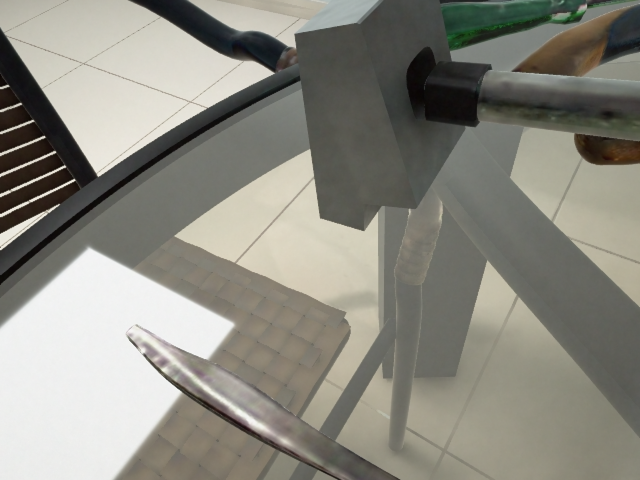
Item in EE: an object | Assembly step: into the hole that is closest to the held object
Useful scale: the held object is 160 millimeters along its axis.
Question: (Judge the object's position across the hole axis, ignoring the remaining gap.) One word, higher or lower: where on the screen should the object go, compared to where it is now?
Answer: higher
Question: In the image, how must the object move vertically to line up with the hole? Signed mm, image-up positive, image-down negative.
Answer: +1.9 mm
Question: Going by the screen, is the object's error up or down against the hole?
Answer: The error is down on the screen.
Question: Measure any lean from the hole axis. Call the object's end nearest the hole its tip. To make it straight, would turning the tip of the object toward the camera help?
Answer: No
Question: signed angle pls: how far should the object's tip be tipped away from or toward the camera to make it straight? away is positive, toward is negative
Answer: +7°
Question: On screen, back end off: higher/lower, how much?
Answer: Lower, 9°
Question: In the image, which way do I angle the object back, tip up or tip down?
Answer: Tip down
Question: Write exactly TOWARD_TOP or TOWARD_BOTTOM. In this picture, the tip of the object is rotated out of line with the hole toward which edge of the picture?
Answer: TOWARD_TOP
